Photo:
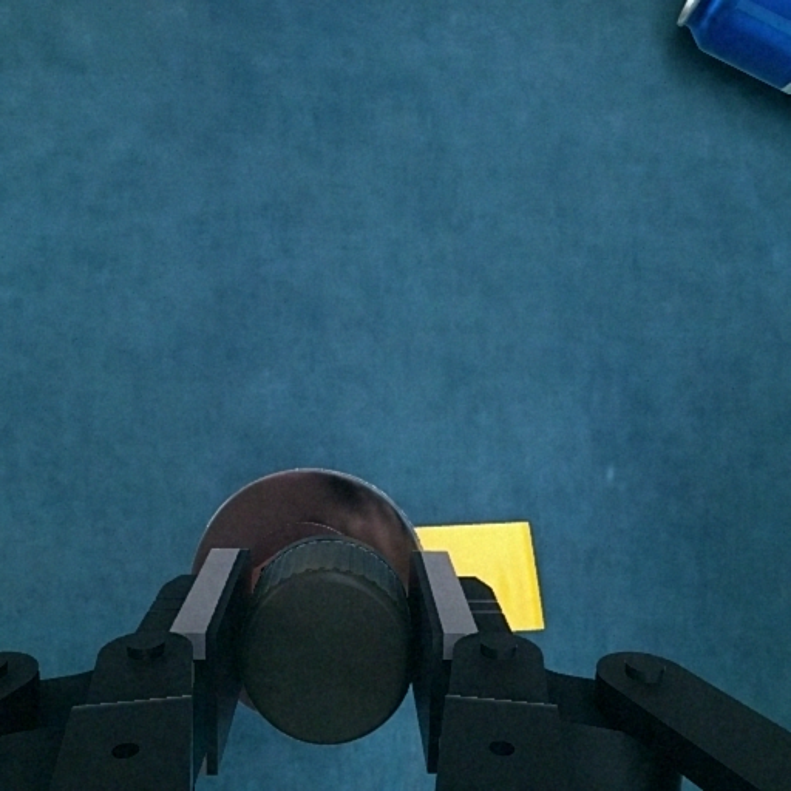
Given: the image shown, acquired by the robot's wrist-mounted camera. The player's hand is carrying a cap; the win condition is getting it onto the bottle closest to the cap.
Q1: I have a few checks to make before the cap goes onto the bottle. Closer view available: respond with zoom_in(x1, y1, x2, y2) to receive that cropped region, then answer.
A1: zoom_in(140, 420, 450, 730)
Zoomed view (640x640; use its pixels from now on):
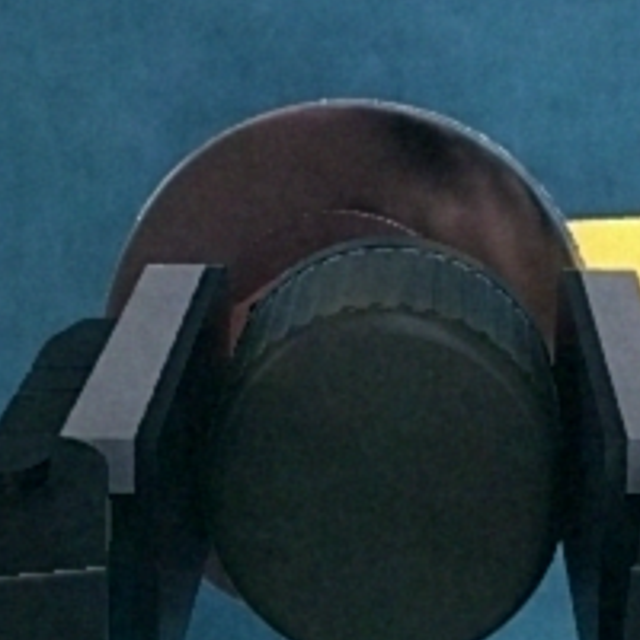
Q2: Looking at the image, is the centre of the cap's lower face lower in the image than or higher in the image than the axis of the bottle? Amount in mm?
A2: 2 mm lower
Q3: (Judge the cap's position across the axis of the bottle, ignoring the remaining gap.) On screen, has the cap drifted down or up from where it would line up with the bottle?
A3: Down
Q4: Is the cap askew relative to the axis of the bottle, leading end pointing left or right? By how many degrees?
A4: 1.4° right
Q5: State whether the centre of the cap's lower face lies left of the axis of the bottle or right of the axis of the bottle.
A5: right
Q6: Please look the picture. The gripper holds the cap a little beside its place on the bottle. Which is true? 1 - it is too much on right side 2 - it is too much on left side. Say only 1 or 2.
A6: 1
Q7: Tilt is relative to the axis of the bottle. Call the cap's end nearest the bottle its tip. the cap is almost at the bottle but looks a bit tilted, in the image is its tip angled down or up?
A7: its tip is angled up.
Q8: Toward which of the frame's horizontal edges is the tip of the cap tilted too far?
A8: Toward the top edge
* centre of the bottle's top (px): (334, 372)
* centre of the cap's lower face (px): (392, 402)
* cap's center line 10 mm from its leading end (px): (389, 446)
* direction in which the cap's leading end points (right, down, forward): [-0.05, -0.11, 0.99]
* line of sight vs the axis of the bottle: 3.3°
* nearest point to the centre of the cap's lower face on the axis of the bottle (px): (332, 375)
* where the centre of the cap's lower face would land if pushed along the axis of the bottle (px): (392, 398)
